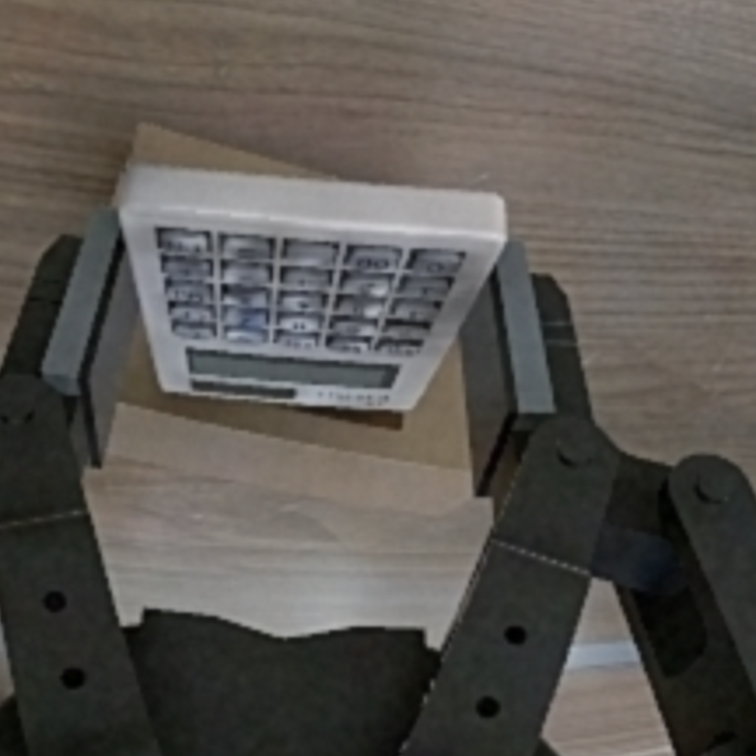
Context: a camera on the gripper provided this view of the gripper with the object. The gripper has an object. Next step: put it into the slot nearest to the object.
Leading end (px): (287,387)
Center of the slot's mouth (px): (289,384)
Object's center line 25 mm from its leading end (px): (293,350)
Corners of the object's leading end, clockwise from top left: (166,358), (411,379), (411,412), (161,391)
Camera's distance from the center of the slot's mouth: 23.4 cm
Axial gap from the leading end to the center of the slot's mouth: 20.0 mm
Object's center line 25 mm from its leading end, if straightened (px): (327,338)
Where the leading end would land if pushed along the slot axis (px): (261,419)
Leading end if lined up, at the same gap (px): (317,350)
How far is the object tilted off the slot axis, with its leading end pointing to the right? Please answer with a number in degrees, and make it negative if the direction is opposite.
16
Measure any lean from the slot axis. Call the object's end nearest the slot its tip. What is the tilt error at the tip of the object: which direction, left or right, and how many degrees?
Right, 16°
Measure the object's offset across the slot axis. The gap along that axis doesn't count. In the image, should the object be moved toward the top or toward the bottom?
Top
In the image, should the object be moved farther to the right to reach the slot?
Yes
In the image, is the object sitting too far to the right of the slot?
No
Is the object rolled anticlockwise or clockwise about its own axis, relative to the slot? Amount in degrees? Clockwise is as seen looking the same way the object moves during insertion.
2° anticlockwise
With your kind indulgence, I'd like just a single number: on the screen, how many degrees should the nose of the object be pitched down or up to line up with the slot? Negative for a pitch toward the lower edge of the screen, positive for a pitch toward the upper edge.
-7°
